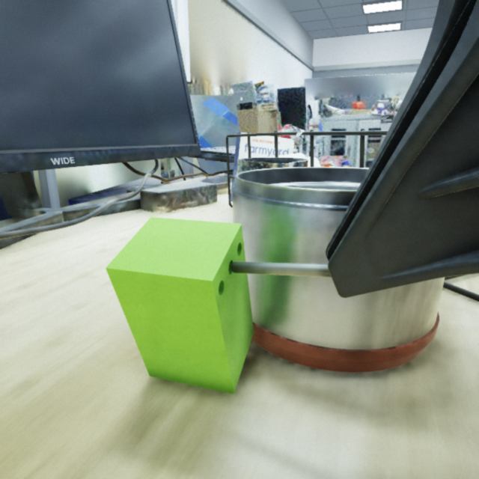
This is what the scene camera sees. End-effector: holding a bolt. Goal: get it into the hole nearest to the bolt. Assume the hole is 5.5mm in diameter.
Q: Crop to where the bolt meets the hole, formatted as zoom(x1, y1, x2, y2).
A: zoom(200, 220, 310, 330)
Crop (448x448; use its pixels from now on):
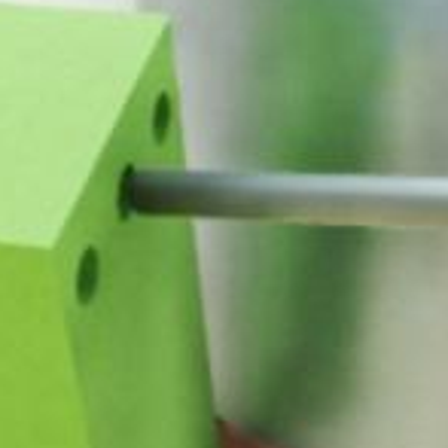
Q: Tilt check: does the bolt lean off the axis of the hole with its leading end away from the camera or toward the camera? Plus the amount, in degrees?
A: away, 13°
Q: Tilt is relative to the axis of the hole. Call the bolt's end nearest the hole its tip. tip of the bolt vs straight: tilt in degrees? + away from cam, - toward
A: +13°
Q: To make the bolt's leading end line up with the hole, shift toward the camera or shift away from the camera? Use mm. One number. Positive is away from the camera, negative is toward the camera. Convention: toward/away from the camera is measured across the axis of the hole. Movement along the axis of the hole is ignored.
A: 0.4
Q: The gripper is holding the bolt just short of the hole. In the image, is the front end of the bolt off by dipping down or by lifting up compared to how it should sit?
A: down
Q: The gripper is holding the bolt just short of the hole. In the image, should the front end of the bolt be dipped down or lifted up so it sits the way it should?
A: up
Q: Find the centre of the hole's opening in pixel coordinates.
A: [126, 192]
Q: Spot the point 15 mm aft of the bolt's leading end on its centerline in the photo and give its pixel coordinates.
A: [280, 197]
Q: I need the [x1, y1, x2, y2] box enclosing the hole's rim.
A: [117, 162, 136, 222]
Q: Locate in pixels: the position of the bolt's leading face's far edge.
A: [144, 193]
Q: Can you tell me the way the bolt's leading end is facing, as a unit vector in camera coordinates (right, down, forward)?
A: [-0.87, 0.01, 0.49]
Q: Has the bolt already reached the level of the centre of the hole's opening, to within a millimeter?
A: yes
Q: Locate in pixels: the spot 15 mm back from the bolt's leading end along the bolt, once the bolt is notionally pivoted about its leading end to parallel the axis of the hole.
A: [291, 209]
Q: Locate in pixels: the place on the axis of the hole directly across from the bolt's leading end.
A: [134, 193]
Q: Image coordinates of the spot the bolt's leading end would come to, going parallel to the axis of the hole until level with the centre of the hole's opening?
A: [125, 191]
